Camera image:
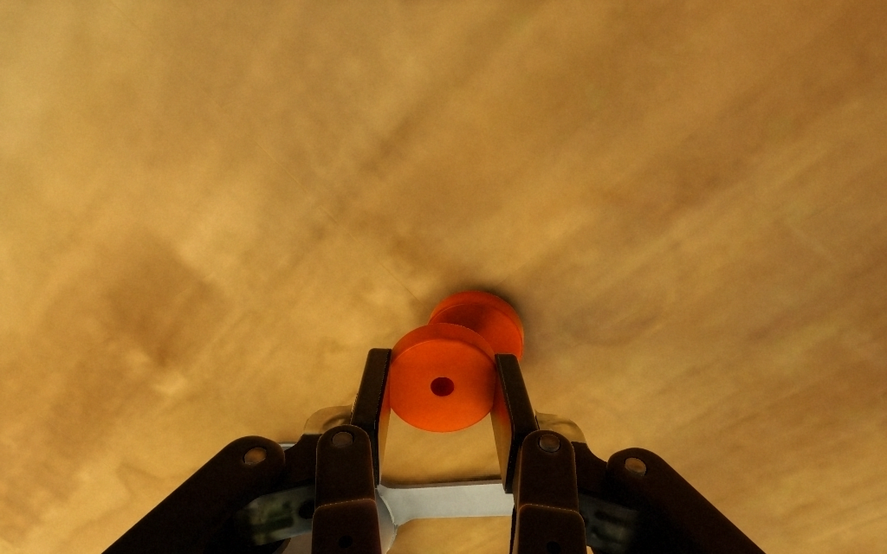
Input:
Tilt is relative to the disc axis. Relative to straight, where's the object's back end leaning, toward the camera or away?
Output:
It's leaning toward the camera.

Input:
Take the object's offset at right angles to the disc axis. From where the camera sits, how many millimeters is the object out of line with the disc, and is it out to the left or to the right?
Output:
8.3 mm, to the left

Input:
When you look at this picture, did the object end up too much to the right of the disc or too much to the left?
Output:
left

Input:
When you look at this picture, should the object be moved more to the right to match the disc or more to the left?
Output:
right

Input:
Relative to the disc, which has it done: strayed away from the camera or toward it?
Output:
toward

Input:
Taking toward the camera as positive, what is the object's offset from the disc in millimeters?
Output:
0.9 mm

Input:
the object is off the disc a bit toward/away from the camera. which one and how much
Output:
toward, 0.9 mm

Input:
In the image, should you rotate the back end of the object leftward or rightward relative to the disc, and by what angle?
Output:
Leftward, 10°

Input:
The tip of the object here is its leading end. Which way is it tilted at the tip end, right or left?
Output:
left
